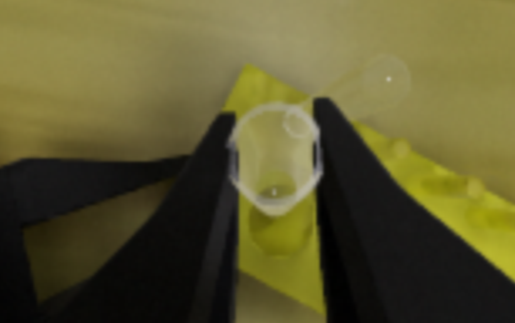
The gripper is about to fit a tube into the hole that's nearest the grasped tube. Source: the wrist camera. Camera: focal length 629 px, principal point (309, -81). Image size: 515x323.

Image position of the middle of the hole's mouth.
(281, 220)

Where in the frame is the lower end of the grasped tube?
(275, 193)

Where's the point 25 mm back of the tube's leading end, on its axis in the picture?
(275, 189)

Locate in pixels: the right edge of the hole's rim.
(314, 219)

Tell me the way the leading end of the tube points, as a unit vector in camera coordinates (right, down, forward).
[-0.05, 0.44, 0.90]

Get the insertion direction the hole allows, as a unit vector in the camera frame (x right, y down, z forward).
[-0.18, 0.38, 0.90]

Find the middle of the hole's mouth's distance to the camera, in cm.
24.1 cm

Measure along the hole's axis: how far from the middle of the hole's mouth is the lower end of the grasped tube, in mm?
Can't tell exactly from nearly end-on: about 0 to 13 mm. A look from the side would settle it.

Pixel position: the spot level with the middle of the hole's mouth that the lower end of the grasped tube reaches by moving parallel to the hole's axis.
(273, 193)

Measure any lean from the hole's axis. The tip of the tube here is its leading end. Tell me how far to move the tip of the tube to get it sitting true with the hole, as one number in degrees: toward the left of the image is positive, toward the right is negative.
8°

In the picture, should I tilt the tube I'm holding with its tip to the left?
Yes

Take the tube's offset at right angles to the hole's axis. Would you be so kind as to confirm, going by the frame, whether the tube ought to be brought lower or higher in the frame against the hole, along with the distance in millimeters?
Lower, 8.5 mm

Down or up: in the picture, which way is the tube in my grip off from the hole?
up

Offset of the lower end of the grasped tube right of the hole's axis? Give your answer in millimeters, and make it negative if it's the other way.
-2.8

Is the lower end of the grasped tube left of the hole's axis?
yes

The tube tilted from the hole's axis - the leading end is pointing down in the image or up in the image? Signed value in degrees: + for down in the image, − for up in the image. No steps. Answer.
3
